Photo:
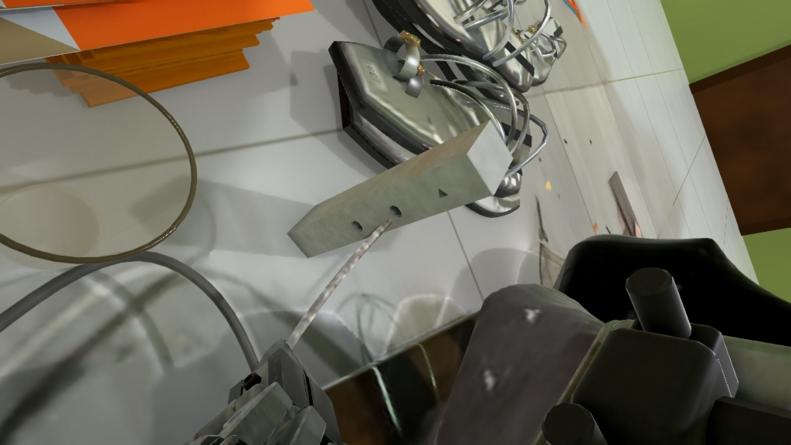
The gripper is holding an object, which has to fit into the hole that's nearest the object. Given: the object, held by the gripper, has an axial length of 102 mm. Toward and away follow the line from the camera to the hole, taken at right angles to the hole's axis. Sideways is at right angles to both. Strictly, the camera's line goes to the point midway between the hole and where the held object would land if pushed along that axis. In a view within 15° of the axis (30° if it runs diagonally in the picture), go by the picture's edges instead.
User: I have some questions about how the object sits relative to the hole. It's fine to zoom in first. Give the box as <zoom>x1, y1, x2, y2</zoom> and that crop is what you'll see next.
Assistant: <zoom>340, 170, 440, 270</zoom>
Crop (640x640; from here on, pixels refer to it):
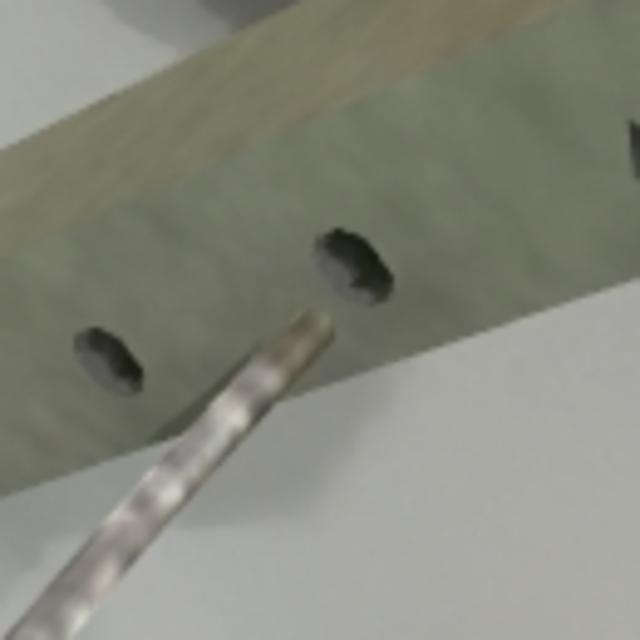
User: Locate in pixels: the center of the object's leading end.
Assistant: x=317, y=324
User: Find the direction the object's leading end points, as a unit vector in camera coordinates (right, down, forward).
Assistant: [0.45, -0.60, 0.66]
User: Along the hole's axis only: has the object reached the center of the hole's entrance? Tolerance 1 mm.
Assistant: no
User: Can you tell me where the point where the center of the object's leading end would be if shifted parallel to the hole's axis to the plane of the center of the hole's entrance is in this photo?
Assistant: x=343, y=289
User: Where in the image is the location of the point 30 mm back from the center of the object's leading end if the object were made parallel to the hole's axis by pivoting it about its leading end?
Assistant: x=136, y=559
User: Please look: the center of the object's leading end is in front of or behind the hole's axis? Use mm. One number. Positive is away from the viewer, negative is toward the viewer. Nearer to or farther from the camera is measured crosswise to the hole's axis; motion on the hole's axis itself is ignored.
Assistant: +2.7
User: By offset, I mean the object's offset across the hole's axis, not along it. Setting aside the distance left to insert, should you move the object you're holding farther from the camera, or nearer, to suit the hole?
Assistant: Nearer
